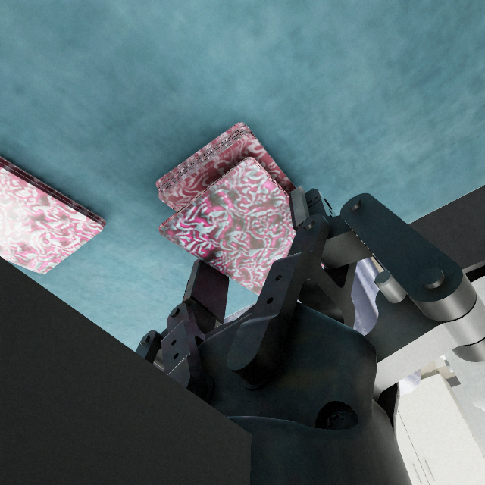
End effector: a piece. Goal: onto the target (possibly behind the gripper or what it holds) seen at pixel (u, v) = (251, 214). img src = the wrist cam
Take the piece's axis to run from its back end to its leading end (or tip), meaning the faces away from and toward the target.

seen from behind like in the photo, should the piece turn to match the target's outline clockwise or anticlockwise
clockwise

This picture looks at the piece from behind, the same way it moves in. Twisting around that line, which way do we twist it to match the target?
Clockwise.

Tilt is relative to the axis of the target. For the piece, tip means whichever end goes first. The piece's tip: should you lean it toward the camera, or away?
toward
